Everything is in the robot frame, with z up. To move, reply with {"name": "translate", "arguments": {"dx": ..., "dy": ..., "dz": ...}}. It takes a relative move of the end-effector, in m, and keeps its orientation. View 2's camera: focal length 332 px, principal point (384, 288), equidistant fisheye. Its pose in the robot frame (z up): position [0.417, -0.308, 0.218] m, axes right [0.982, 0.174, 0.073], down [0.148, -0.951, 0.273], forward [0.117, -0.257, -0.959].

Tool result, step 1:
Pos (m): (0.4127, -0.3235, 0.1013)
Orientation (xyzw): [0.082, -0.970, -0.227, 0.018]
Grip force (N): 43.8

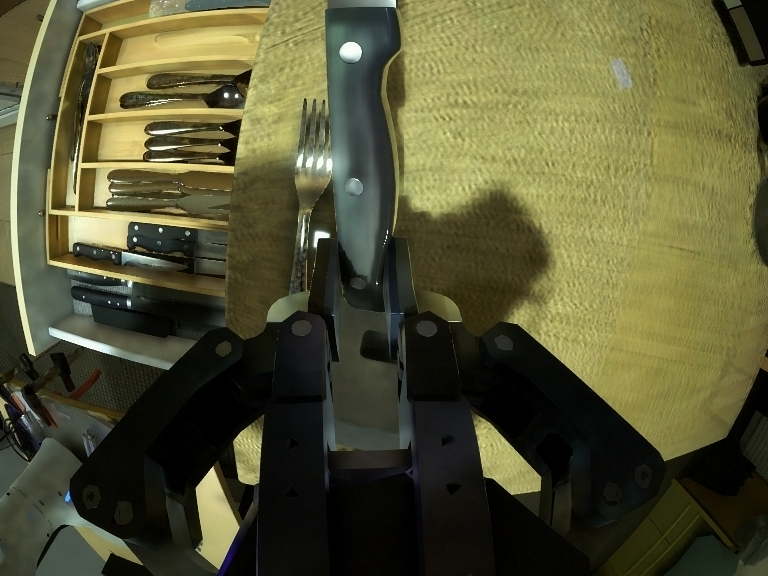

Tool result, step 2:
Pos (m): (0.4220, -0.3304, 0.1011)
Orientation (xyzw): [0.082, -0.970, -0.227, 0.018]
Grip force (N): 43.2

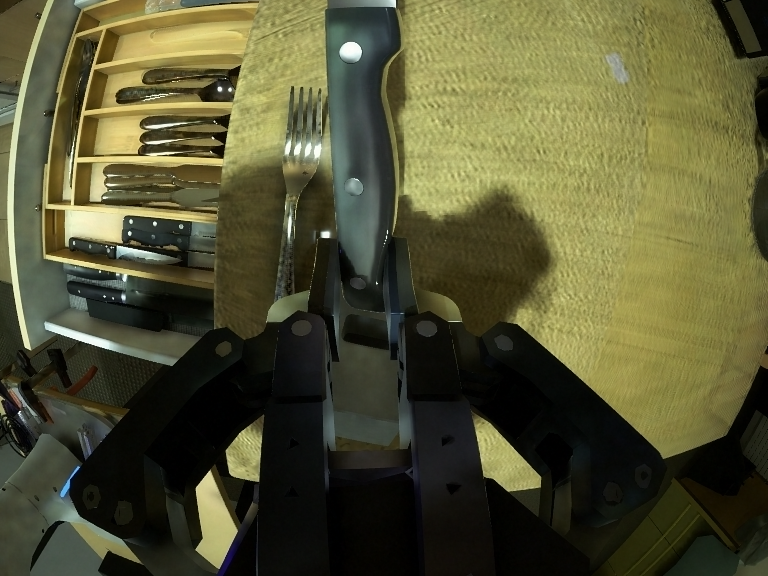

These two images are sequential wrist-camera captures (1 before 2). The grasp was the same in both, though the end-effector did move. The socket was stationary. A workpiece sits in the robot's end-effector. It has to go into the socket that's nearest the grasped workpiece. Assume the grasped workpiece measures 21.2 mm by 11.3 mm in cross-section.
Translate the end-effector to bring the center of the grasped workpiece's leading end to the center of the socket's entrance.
{"name": "translate", "arguments": {"dx": 0.0028, "dy": -0.0157, "dz": -0.0079}}
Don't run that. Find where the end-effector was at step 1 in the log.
(0.4127, -0.3235, 0.1013)
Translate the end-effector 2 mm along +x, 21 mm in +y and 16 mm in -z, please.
{"name": "translate", "arguments": {"dx": 0.0020, "dy": 0.0210, "dz": -0.0160}}
